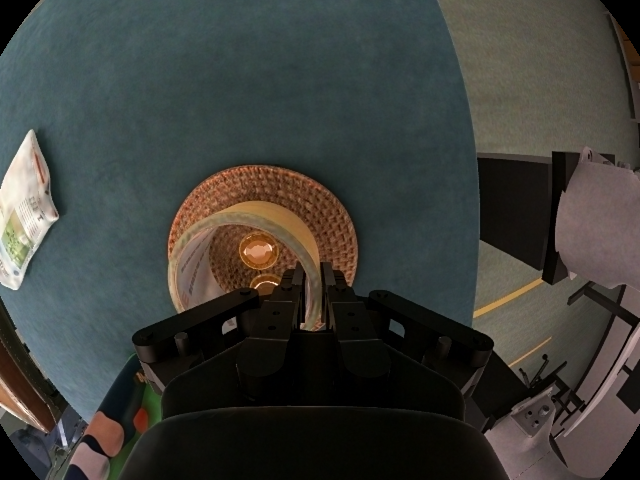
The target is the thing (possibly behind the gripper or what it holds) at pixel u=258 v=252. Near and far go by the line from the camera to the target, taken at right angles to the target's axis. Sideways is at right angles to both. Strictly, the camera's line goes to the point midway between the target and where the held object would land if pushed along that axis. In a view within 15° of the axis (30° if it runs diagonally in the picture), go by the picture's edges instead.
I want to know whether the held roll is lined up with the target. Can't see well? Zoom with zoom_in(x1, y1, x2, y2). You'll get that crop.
zoom_in(160, 180, 360, 380)
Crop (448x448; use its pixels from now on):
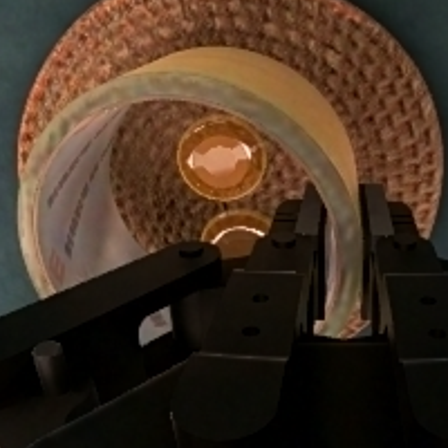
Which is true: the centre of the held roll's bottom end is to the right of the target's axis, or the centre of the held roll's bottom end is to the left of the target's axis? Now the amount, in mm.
2.1 mm right
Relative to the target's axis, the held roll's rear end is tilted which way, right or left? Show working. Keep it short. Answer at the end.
Leading end at (219, 184)
30 mm back along its center line: (198, 220)
If it were straight, that would be at (206, 225)
The difference has a component of 9.5 px left
At about 3.59 px/mm, that's 9.5 / 3.59 = 2.6 mm
Its rear end leans asin(2.6 / 30) = 5° that way, so its leading end points right
Final answer: left
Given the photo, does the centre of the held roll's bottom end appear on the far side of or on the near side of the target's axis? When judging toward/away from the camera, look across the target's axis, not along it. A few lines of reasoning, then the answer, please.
Leading end at (219, 184), target at (220, 162)
Gap along the axis ≈ 5.0 mm
Pushed straight on, it lands at (221, 178)
Its miss has a component of 14.7 px to the far side
Scale that way ≈ 2.78 px/mm
Offset = 14.7 / 2.78 = 5.3 mm
Final answer: far side
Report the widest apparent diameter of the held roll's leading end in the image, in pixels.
269
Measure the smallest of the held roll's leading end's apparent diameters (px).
248
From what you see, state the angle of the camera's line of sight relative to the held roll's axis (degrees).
23
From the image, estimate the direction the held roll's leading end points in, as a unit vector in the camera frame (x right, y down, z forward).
[-0.03, -0.26, 0.97]
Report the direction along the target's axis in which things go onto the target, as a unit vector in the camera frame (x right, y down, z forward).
[-0.10, -0.30, 0.95]
